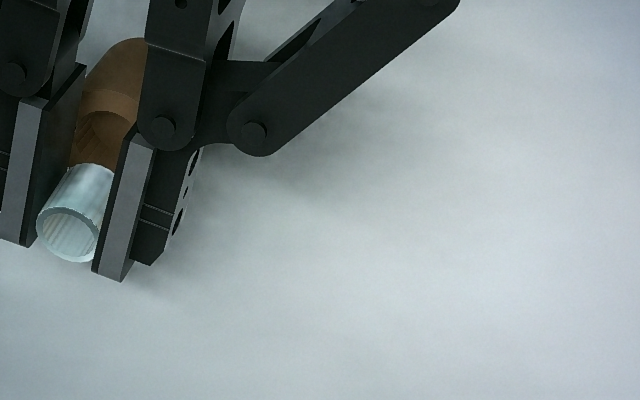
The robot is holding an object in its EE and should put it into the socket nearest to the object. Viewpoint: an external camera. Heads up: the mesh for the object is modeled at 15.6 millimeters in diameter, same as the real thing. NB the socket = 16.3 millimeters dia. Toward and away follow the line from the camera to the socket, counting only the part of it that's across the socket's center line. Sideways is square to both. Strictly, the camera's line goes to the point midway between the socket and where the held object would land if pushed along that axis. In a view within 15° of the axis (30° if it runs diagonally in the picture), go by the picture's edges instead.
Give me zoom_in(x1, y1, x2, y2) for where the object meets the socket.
zoom_in(50, 100, 230, 280)
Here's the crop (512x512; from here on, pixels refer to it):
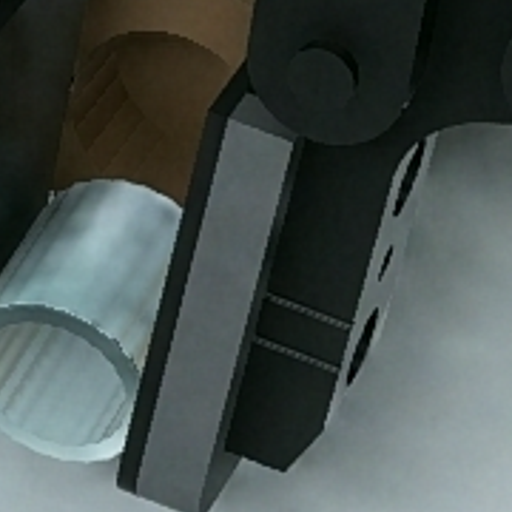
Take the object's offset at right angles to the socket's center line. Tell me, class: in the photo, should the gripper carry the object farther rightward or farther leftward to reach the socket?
It should carry it farther leftward.
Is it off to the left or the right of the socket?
right
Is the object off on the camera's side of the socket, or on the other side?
the other side
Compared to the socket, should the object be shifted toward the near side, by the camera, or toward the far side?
Toward the near side, 4 mm.
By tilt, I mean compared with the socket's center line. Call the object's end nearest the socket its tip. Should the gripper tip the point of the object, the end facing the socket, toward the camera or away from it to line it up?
Away from it
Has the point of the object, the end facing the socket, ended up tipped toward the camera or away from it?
Toward the camera
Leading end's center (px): (134, 254)
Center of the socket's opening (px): (166, 121)
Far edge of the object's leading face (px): (91, 310)
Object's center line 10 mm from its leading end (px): (85, 332)
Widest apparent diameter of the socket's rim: 206 px
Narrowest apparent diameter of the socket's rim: 165 px
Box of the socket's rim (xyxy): [70, 30, 263, 210]
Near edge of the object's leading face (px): (177, 196)
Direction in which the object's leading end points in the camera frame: [0.28, -0.60, 0.75]
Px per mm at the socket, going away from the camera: 10.1
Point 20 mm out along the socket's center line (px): (75, 244)
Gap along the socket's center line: 12 mm
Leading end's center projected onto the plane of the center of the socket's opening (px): (186, 181)
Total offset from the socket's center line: 6 mm
